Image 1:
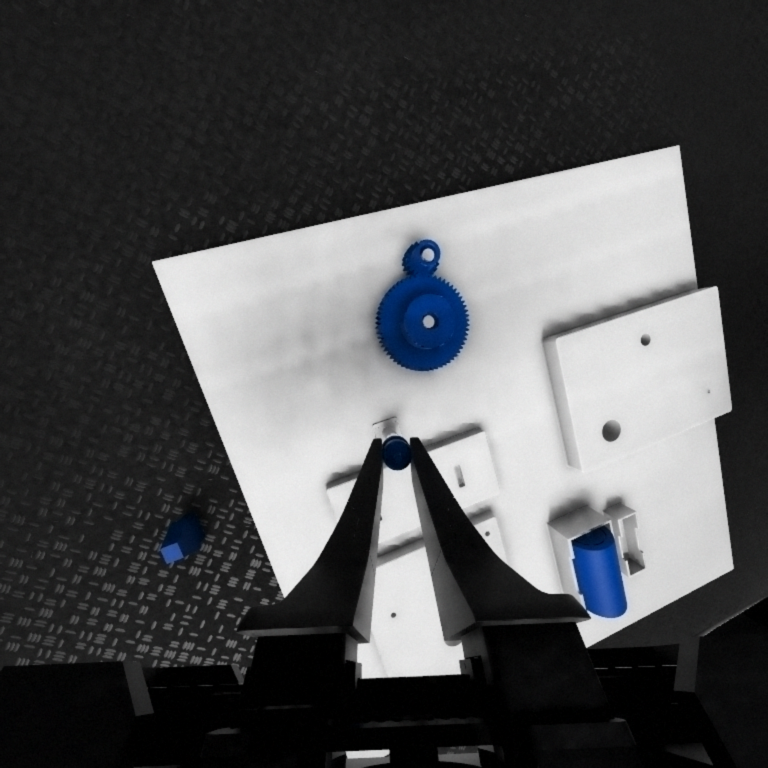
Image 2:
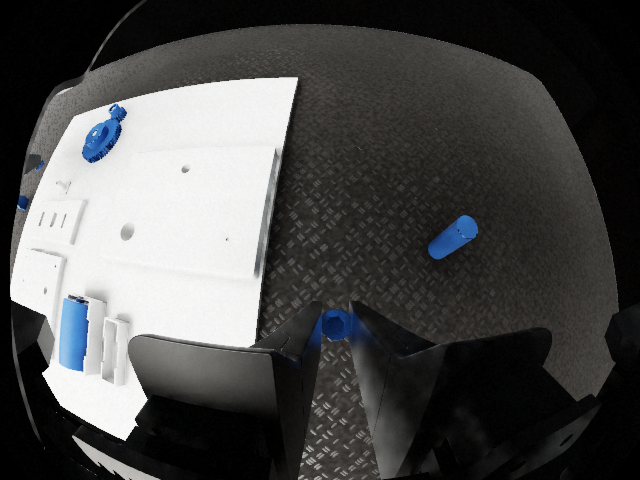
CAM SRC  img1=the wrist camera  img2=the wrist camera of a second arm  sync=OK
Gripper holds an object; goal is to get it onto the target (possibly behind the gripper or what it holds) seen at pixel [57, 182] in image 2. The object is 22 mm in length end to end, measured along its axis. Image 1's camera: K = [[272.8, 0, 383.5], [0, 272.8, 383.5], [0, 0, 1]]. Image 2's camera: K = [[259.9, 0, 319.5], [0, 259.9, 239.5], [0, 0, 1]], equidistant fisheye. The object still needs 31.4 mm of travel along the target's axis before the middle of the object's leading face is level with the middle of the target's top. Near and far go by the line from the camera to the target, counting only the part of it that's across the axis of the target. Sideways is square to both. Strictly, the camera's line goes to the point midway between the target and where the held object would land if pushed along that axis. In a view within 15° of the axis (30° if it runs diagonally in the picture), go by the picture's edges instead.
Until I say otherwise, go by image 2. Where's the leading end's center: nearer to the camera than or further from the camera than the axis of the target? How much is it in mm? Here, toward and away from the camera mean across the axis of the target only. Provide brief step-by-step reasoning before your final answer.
Image 2: leading end at (41, 166), target at (57, 182)
Image 1: leading end at (395, 449), target at (392, 438)
Let g be the gap along the axis, d the offset away from image 2's camera, and s the offset downward in image 2
s ≈ -3.6 mm
In image 2 it looks 30.7 mm out along the axis: 0.91 g + 0.42 d = 30.7
In image 1 it looks -2.2 mm across the axis (right is positive): -0.8 d - 0.6 s = -2.2
Solving: g = 31.2 mm, d = 5.4 mm
Answer: Further, 5.4 mm
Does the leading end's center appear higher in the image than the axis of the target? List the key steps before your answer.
Leading end at (41, 166), target at (57, 182)
Gap along the axis ≈ 31.4 mm
Pushed straight on, it lands at (57, 178)
Its miss has a component of 2.9 px toward the top of the picture
Scale that way ≈ 0.81 px/mm
Offset = 2.9 / 0.81 = 3.6 mm
Answer: Yes
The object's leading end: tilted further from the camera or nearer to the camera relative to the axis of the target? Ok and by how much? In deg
Nearer, 9°
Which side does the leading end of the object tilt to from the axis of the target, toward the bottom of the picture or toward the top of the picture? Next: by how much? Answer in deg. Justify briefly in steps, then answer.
Leading end at (41, 166)
10 mm back along its center line: (36, 161)
If it were straight, that would be at (35, 162)
The difference has a component of 1.2 px toward the top of the picture
At about 0.87 px/mm, that's 1.2 / 0.87 = 1.4 mm
Its rear end leans asin(1.4 / 10) = 8° that way, so its leading end points toward the bottom of the picture
Answer: Down, 8°
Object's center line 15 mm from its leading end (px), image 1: (397, 455)
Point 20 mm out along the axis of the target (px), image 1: (400, 449)
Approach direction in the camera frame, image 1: [-0.18, -0.09, 0.98]
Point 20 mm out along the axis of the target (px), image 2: (46, 174)
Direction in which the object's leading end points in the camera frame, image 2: [0.10, 0.49, 0.87]
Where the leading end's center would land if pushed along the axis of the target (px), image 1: (384, 433)
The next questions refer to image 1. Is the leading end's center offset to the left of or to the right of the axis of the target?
Left
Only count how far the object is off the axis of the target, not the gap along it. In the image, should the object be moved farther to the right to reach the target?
Yes
